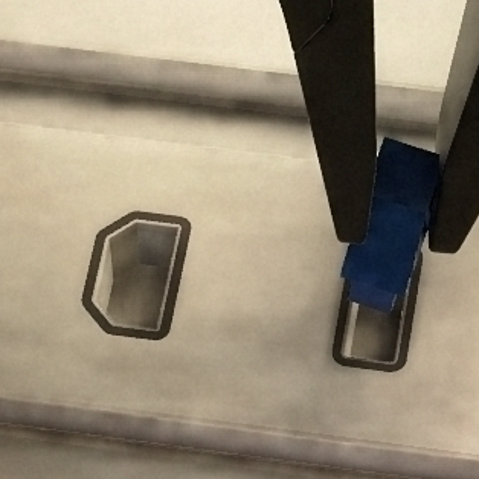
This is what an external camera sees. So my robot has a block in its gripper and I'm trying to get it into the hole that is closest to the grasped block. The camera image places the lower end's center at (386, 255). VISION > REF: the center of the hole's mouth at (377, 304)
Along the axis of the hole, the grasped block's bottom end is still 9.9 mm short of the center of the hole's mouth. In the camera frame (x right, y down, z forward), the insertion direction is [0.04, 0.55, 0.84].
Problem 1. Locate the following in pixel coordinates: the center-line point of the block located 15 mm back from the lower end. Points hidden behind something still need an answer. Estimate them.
(397, 209)

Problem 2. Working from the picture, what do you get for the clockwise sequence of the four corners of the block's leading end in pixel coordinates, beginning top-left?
(383, 197), (426, 210), (390, 314), (346, 300)

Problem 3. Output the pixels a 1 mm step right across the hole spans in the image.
6.7

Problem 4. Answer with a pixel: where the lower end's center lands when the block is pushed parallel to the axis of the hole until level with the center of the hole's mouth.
(385, 291)

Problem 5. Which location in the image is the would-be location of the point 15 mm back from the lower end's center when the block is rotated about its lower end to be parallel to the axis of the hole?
(388, 197)

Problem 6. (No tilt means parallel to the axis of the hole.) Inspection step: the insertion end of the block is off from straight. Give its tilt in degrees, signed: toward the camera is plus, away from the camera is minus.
-7°

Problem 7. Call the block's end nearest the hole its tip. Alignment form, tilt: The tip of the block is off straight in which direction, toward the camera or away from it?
The tip is off straight by 7° away from the camera.

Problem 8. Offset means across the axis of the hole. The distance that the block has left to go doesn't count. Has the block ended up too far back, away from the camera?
Yes

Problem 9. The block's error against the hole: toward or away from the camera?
Away

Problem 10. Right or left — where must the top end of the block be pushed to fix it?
It must be pushed to the left.

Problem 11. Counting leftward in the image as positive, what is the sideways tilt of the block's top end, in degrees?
-5°

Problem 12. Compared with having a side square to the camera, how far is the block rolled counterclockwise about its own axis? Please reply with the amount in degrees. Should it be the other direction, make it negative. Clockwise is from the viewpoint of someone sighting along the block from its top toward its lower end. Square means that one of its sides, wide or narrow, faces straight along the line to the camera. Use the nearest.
-6

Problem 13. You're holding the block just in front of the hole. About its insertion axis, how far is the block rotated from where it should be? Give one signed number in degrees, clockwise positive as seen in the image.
+9°

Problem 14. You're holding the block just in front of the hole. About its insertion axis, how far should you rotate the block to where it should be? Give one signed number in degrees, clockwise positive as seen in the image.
-9°
